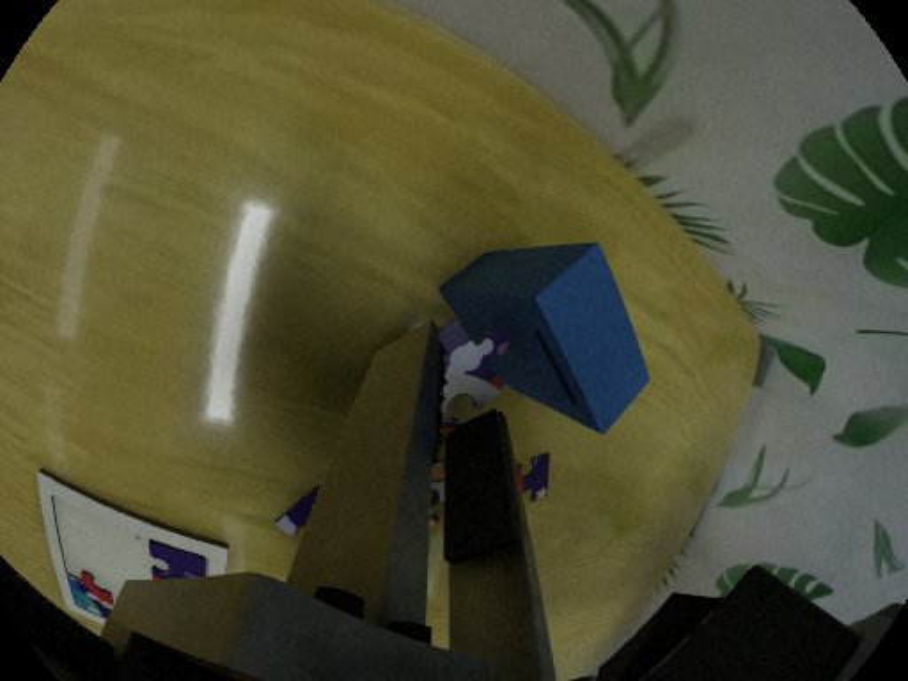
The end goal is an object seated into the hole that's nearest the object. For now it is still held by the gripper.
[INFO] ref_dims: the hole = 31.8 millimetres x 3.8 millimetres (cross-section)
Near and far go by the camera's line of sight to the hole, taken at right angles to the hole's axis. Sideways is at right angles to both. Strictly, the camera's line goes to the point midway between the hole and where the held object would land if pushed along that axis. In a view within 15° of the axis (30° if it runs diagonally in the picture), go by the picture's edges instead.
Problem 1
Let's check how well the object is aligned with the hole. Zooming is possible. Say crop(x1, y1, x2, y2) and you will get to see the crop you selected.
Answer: crop(320, 170, 620, 470)
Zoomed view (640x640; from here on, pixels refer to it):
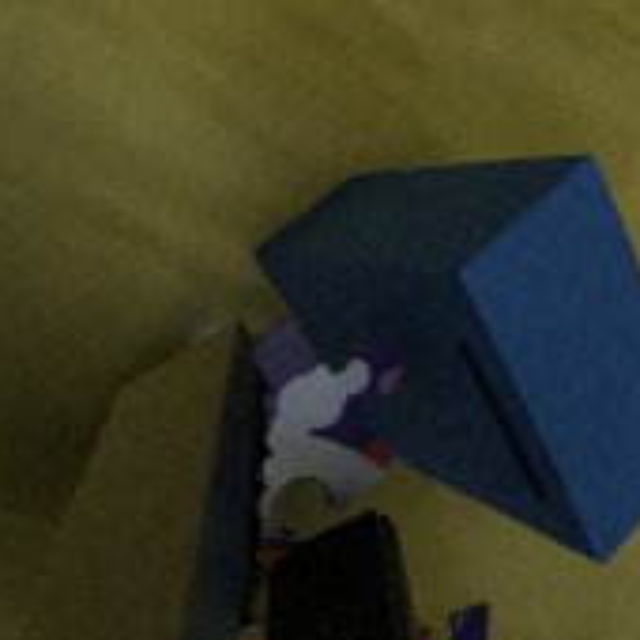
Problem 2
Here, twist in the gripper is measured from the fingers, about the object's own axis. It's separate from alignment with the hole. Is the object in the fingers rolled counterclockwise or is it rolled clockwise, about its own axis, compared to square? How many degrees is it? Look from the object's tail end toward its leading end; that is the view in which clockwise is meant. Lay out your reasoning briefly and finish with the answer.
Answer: Across its leading end, its midline runs from [384, 331] to [405, 364]
Square in the fingers, that would run from [384, 331] to [405, 364]
So it's rolled about 0°
So: 0 degrees
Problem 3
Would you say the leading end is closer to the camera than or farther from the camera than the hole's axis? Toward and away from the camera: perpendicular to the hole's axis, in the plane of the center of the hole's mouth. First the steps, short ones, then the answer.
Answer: Leading end at [394, 348], hole at [504, 424]
Gap along the axis ≈ 3.2 mm
Pushed straight in, it lands at [409, 335]
Its miss has a component of 10.6 px farther from the camera
Scale that way ≈ 2.51 px/mm
Offset = 10.6 / 2.51 = 4.2 mm
So: farther
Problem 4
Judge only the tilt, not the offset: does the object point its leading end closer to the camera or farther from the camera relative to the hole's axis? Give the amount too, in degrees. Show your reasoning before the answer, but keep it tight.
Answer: If it were straight, the object would be seen about 70° from end-on
It's seen about 75° from end-on
Its tail end leans 75 - 70 = 5° farther from the camera, so its leading end points closer to the camera
So: closer, 5 degrees
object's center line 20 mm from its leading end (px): [294, 435]
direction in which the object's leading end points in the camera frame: [0.76, -0.64, 0.14]
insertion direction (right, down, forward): [0.75, -0.62, 0.22]
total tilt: 5 degrees
